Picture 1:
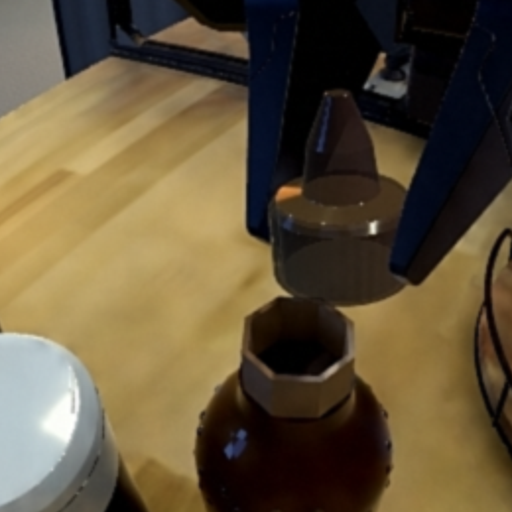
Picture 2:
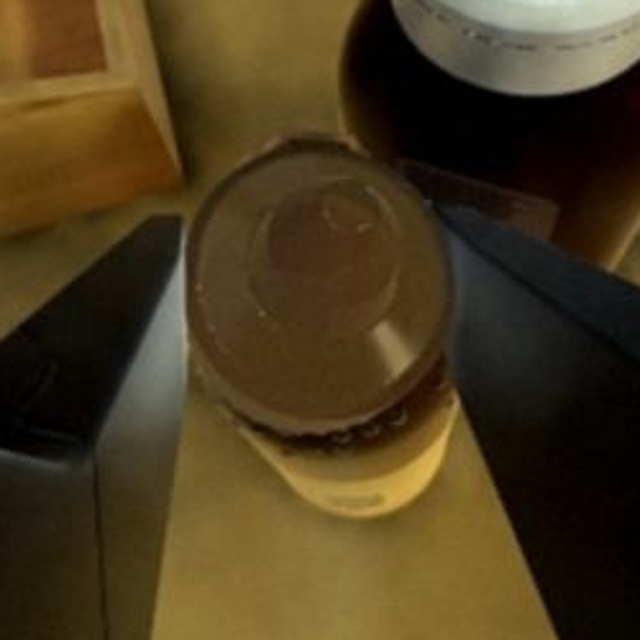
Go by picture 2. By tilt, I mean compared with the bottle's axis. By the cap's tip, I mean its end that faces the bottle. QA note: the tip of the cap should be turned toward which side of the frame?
Right

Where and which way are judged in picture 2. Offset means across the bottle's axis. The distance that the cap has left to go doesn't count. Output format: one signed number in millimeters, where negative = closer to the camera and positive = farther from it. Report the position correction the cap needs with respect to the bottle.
16.2

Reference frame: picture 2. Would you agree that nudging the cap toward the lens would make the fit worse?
Yes

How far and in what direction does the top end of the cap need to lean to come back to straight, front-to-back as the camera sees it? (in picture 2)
8° away from the camera

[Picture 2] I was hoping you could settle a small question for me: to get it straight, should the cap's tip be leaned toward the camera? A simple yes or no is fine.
Yes

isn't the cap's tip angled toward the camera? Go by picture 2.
no
